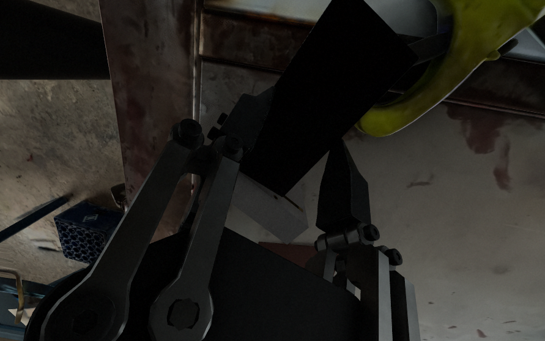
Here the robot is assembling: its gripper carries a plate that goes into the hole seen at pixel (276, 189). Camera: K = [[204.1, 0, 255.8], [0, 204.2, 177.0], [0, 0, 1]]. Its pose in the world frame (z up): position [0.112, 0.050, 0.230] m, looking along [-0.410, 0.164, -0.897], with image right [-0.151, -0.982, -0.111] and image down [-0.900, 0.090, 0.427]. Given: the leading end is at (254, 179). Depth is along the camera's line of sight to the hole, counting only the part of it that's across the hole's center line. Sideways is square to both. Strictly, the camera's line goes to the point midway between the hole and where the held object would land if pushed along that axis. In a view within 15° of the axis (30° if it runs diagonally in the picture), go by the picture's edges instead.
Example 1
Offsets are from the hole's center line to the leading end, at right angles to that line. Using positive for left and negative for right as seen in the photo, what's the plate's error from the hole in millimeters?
+17.9 mm

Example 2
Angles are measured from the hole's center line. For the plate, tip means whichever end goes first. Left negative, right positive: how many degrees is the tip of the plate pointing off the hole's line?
3°

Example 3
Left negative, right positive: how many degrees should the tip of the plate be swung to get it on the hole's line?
-3°

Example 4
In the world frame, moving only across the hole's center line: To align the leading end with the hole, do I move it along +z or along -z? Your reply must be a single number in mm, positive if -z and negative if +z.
22.5

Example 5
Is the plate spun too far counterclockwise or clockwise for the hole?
Counterclockwise

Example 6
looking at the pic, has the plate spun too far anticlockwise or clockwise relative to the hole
anticlockwise

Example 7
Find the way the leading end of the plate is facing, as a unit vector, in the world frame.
[-0.72, 0.69, -0.09]

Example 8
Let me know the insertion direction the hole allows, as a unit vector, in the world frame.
[-0.67, 0.74, 0.00]

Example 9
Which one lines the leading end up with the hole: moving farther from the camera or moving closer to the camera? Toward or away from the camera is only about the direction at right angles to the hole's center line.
Farther

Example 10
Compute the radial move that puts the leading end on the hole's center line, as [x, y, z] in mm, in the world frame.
[-18.6, -16.8, -22.5]

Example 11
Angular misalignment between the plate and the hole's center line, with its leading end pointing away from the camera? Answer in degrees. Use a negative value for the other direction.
6

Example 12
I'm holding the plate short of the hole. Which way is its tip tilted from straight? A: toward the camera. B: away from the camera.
B

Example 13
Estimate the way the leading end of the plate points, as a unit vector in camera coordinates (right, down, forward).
[-0.55, 0.67, 0.49]

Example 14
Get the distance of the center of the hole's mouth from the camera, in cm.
17.8 cm

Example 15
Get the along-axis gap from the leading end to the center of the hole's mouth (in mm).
5.3

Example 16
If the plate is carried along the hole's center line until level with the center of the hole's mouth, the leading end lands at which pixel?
(250, 184)
